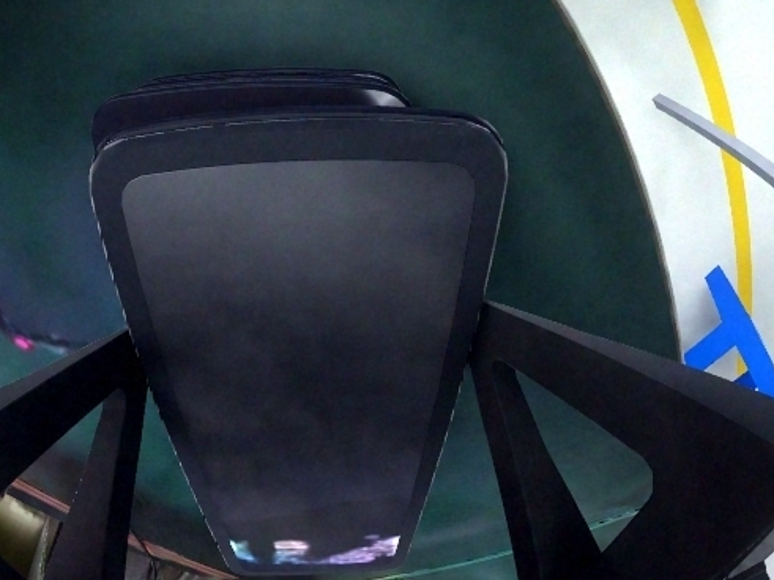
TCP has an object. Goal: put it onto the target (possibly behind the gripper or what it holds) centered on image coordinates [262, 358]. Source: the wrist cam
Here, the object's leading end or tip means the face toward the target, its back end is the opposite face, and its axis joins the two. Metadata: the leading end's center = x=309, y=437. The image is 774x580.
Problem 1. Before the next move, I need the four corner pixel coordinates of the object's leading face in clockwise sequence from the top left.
x=85, y=133, x=509, y=117, x=404, y=554, x=229, y=561

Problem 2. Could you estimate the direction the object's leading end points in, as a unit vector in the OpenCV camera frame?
[-0.06, -0.68, 0.73]

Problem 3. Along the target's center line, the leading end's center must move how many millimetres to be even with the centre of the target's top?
28.5 mm

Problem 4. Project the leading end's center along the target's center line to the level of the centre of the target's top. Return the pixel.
x=318, y=361

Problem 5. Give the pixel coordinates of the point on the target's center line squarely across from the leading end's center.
x=246, y=432

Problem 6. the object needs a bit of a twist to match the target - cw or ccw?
cw

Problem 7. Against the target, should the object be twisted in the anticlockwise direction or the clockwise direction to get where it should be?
clockwise

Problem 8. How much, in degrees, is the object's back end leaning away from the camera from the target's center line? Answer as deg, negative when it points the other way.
-8

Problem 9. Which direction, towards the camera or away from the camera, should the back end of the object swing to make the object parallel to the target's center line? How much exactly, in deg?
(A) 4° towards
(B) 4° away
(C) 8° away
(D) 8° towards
C

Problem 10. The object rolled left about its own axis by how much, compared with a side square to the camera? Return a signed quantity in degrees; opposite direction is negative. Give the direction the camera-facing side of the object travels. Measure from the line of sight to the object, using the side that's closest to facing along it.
1

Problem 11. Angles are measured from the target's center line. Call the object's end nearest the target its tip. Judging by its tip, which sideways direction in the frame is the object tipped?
Left

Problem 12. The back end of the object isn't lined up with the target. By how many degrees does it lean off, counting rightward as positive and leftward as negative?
+6°

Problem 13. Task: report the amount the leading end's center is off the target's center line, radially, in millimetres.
17.8 mm
